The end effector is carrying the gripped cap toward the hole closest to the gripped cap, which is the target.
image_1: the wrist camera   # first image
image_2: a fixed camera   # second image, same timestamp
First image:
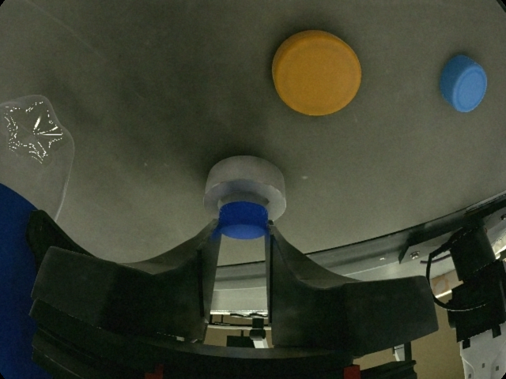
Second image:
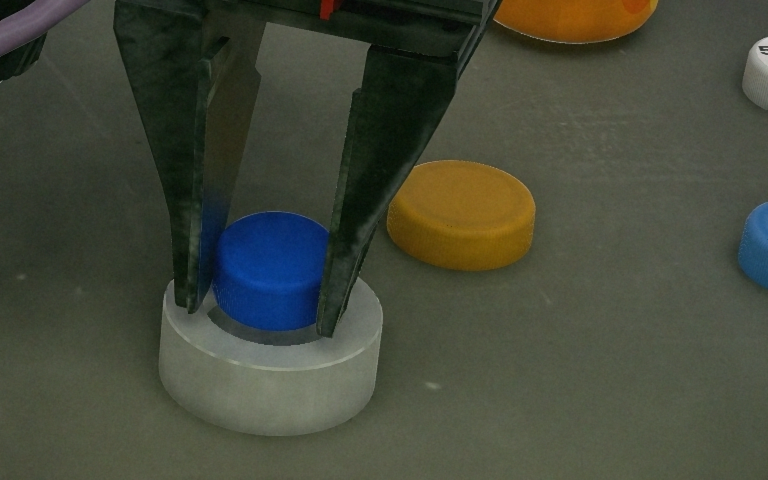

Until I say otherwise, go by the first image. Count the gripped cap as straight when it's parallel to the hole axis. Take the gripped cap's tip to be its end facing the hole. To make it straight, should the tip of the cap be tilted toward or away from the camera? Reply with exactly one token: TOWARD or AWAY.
AWAY
